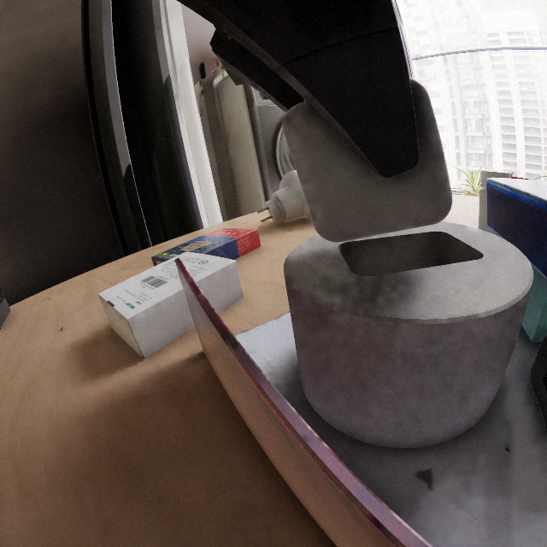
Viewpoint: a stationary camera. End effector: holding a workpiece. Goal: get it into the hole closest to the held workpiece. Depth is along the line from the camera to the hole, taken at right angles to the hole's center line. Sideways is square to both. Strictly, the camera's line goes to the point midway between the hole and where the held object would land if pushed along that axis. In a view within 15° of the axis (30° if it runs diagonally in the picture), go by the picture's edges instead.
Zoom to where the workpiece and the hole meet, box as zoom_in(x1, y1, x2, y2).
zoom_in(247, 100, 547, 400)
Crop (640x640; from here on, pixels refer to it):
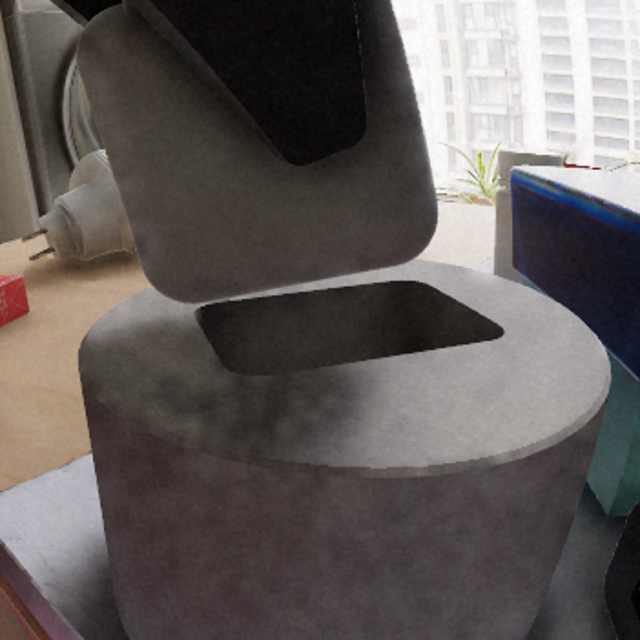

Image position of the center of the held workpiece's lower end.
(294, 264)

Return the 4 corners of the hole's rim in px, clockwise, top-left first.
(188, 306), (416, 277), (517, 336), (231, 380)

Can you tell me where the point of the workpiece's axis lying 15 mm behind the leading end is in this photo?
(271, 166)

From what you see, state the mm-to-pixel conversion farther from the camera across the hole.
2.3

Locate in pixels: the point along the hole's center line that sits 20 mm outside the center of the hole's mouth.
(341, 186)

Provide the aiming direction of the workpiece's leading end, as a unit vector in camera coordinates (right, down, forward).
[0.31, 0.89, 0.34]

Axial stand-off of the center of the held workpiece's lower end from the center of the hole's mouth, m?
0.008 m

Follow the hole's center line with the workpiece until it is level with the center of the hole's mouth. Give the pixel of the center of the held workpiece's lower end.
(296, 317)

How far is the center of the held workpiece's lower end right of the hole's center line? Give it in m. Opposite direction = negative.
-0.008

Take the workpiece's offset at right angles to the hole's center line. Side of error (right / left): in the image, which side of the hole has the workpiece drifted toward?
Left

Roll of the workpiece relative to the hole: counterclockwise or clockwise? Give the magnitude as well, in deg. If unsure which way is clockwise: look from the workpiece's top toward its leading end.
Clockwise, 15°

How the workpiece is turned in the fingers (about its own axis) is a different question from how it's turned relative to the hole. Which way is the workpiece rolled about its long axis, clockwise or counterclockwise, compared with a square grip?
Clockwise

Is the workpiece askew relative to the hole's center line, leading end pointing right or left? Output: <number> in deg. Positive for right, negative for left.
+9

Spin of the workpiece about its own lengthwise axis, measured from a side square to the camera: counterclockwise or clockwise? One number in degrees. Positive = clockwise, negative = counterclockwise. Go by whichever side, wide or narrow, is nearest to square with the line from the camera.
-1
